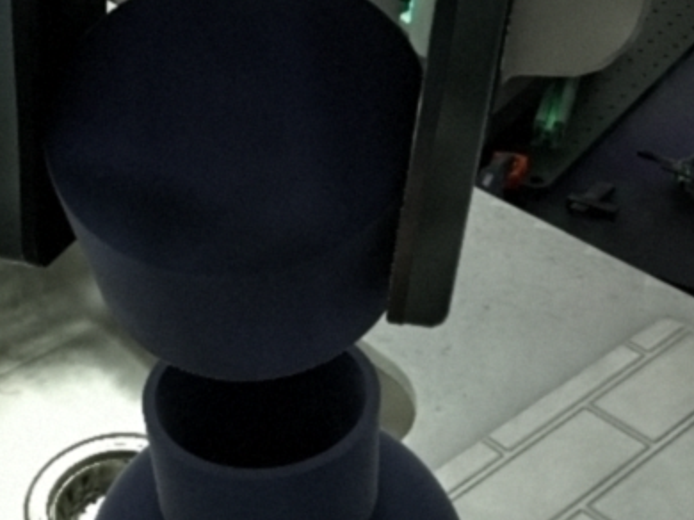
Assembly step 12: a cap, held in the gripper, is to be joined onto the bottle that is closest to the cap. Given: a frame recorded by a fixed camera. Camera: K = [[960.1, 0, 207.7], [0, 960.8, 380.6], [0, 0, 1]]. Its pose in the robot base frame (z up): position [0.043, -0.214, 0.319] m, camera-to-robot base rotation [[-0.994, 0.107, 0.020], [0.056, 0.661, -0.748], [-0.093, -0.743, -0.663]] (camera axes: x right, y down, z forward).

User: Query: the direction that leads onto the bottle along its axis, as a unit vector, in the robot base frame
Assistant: [0.00, 0.00, -1.00]

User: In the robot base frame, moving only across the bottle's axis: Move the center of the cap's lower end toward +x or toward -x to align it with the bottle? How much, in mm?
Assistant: +x, 0.2 mm

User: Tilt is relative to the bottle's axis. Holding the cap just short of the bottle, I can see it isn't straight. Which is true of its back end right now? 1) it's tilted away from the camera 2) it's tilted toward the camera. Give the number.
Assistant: 2

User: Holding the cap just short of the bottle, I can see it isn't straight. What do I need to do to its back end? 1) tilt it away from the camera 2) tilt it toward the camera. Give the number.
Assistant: 1

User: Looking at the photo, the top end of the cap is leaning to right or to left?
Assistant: left

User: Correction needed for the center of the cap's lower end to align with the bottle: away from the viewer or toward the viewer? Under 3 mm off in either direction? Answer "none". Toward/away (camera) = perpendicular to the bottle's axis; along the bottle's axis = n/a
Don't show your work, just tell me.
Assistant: none

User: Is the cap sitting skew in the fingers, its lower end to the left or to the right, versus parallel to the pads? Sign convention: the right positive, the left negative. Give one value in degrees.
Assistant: -0.2

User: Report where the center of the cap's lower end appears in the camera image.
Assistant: (249, 239)

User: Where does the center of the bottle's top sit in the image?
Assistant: (259, 390)

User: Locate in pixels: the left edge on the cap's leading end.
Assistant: (94, 255)

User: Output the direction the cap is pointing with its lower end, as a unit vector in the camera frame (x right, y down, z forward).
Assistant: [0.11, 0.41, 0.90]

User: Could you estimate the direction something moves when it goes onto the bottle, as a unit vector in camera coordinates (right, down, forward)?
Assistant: [0.09, 0.74, 0.66]

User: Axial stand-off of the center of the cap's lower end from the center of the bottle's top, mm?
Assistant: 27.3 mm

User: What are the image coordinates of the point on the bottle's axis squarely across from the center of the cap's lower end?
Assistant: (248, 240)

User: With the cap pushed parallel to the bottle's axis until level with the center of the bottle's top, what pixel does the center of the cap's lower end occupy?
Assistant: (261, 389)
